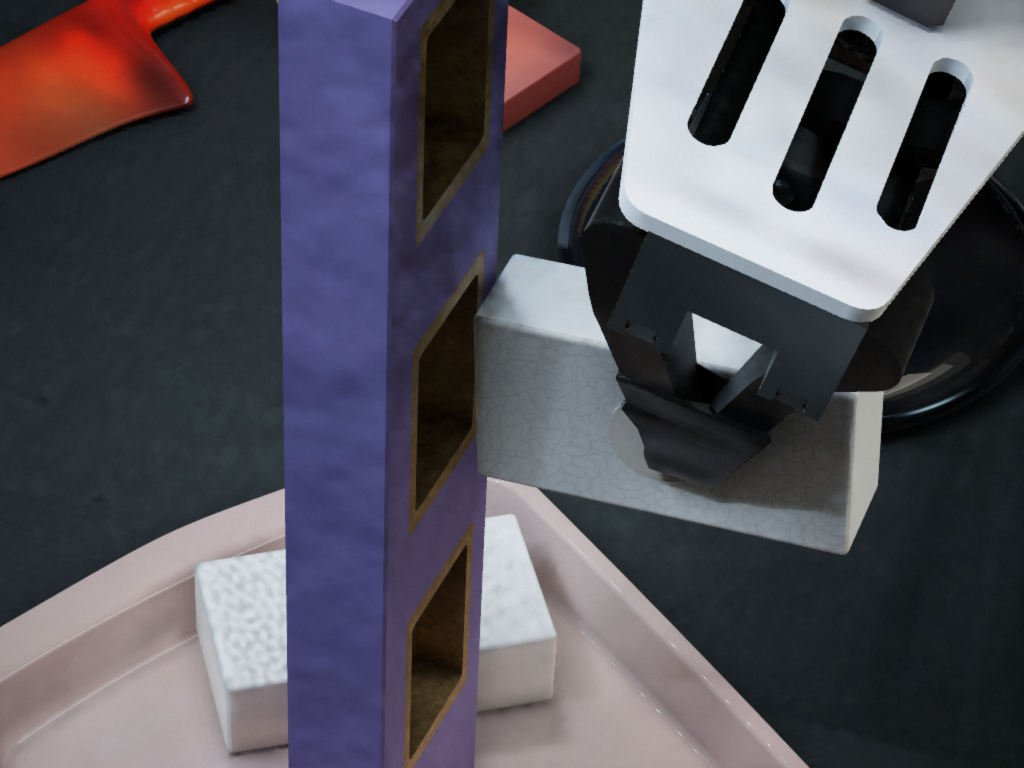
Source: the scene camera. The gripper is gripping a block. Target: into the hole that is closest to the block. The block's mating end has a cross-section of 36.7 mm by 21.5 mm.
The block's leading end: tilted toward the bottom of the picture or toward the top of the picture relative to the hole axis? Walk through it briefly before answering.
Leading end at [494, 364]
50 mm back along its center line: [755, 419]
If it were straight, that would be at [747, 451]
The difference has a component of 33.3 px toward the top of the picture
At about 5.58 px/mm, that's 33.3 / 5.58 = 6.0 mm
Its tail end leans asin(6.0 / 50) = 7° that way, so its leading end points toward the bottom of the picture
=> Down

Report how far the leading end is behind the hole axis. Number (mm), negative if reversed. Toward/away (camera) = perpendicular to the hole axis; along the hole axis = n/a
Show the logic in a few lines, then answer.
Leading end at [494, 364], hole at [446, 393]
Gap along the axis ≈ 3.0 mm
Pushed straight in, it lands at [479, 359]
Its miss has a component of 19.4 px away from the viewer
Scale that way ≈ 1.56 px/mm
Offset = 19.4 / 1.56 = 12.4 mm
=> 12.4

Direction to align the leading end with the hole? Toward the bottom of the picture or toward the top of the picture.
Down

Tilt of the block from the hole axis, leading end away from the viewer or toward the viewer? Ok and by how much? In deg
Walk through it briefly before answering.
If it were straight, the block would be seen about 74° from end-on
It's seen about 73° from end-on
Its tail end leans 74 - 73 = 1° toward the viewer, so its leading end points away from the viewer
=> 1 degree away

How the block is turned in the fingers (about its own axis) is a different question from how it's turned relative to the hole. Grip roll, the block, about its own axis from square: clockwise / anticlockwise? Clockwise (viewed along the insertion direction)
Clockwise

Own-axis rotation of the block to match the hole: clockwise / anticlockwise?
Anticlockwise

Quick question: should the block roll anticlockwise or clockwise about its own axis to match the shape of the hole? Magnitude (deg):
6 degrees anticlockwise
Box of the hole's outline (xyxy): [415, 271, 478, 514]
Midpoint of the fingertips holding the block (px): [692, 419]
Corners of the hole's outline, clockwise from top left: [478, 271], [472, 427], [415, 514], [418, 358]
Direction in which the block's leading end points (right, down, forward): [-0.94, -0.20, 0.28]
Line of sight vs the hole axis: 73 degrees
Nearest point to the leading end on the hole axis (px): [461, 399]
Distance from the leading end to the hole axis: 14.8 mm
